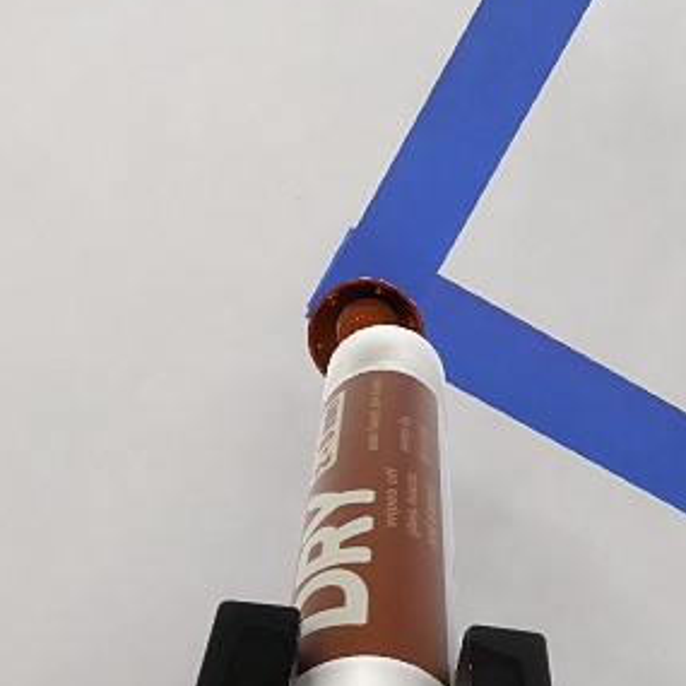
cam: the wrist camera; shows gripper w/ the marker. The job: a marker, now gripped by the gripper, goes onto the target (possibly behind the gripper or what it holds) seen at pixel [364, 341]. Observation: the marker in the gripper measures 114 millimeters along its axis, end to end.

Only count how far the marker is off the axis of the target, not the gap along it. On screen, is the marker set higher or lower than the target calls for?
lower

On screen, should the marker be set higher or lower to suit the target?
higher

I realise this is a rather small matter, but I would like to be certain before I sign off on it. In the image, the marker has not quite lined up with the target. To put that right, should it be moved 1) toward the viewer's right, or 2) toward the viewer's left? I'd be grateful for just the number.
2

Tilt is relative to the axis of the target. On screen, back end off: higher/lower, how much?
Lower, 13°

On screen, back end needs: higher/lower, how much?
Higher, 13°
